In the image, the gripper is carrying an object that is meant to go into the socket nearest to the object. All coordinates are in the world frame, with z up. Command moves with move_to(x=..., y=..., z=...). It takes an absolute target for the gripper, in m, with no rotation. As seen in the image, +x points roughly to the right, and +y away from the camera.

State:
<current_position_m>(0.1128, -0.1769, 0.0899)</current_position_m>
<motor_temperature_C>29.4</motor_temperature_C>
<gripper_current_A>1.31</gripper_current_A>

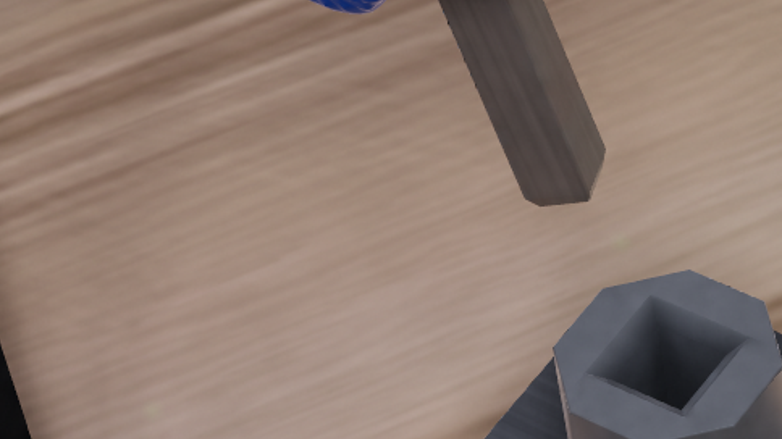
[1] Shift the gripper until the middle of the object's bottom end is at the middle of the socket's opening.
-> move_to(x=0.1203, y=-0.1795, z=0.0642)
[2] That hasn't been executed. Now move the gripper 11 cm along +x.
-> move_to(x=0.2228, y=-0.1769, z=0.0899)
